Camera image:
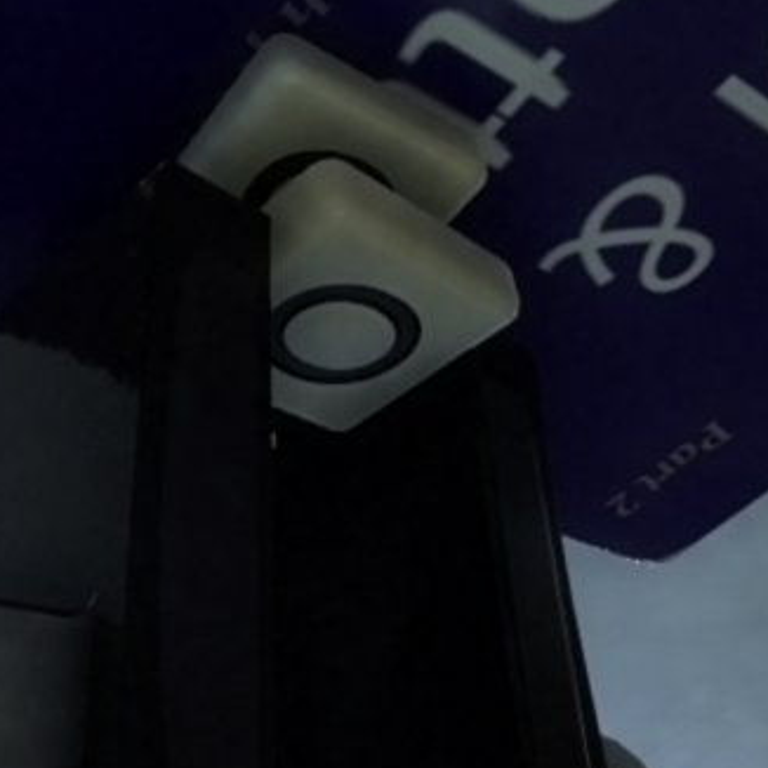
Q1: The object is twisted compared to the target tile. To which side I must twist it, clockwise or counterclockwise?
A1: Counterclockwise
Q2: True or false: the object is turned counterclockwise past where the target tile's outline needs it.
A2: False
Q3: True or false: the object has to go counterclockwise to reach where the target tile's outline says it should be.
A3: True.
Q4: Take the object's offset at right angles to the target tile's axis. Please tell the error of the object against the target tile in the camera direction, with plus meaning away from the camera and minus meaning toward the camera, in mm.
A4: +2.7 mm
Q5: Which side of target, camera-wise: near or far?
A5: Far.
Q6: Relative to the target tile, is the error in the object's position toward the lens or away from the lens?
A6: Away from the lens
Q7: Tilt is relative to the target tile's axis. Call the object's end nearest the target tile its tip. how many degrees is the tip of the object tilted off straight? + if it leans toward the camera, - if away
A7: +6°
